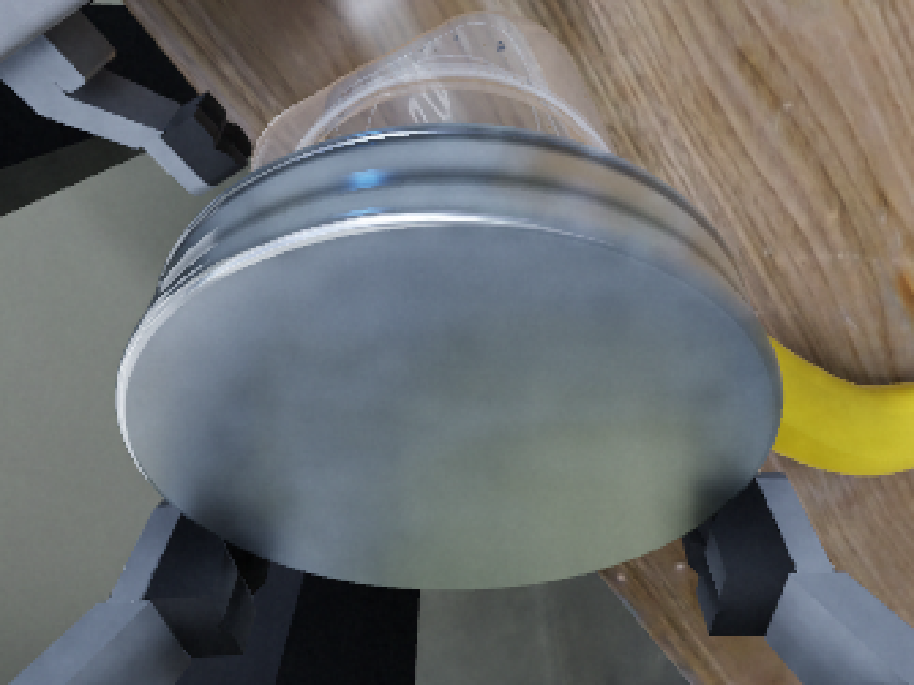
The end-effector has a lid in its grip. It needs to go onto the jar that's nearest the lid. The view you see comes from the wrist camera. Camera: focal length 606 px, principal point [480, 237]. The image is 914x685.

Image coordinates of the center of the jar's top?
[454, 278]

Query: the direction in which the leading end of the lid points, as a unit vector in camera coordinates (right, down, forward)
[-0.02, -0.64, 0.77]

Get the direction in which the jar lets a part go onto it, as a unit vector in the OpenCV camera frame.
[-0.04, -0.34, 0.94]

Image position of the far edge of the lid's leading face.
[457, 509]

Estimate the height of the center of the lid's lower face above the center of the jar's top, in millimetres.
32 mm

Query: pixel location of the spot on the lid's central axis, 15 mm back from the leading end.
[454, 465]

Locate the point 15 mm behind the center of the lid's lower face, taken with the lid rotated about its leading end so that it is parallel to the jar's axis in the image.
[456, 438]

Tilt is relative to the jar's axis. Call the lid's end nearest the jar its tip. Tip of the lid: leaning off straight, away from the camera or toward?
Toward

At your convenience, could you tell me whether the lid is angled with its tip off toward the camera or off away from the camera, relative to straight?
Toward

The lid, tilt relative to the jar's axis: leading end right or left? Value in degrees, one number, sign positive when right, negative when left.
0.8

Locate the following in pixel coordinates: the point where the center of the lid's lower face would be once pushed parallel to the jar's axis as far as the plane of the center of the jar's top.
[455, 281]

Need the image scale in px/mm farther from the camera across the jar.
4.6

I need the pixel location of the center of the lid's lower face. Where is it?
[456, 372]
